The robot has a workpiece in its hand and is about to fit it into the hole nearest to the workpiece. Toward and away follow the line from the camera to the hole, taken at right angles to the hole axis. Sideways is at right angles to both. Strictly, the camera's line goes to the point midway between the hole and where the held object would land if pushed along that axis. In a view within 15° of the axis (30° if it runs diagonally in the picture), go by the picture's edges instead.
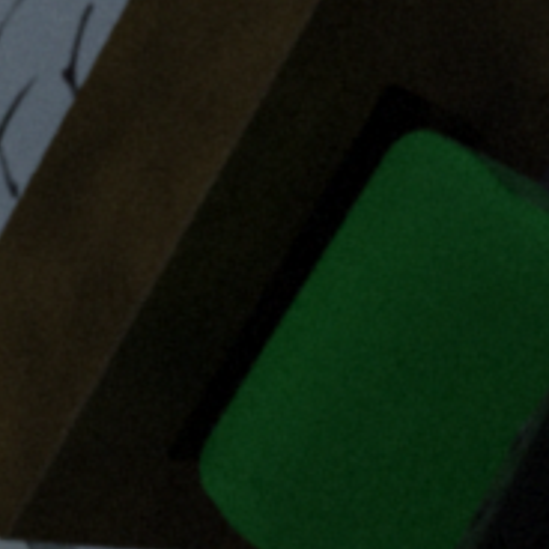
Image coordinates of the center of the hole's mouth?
[329, 292]

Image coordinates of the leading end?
[340, 309]

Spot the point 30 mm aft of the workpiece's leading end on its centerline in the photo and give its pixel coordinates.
[489, 446]

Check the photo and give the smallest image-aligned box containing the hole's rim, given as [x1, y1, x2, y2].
[165, 80, 489, 472]

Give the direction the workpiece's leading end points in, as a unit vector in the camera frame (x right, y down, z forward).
[-0.63, -0.55, 0.55]

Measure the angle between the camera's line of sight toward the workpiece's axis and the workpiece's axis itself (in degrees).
54°

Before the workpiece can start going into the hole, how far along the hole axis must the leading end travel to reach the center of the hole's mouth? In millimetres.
3.2 mm

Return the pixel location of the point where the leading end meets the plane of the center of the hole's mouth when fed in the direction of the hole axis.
[326, 296]

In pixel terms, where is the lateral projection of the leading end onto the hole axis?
[342, 305]

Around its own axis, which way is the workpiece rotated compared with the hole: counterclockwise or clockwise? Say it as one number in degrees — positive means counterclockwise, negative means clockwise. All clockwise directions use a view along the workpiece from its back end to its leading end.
0

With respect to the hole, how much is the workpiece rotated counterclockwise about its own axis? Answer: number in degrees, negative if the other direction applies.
0

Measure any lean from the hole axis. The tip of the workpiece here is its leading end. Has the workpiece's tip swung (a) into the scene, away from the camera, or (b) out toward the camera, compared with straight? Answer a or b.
b

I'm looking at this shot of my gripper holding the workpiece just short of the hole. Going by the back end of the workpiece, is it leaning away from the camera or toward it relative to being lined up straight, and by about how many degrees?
Away from the camera, 4°

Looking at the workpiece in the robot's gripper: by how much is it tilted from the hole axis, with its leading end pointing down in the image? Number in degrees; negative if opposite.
0
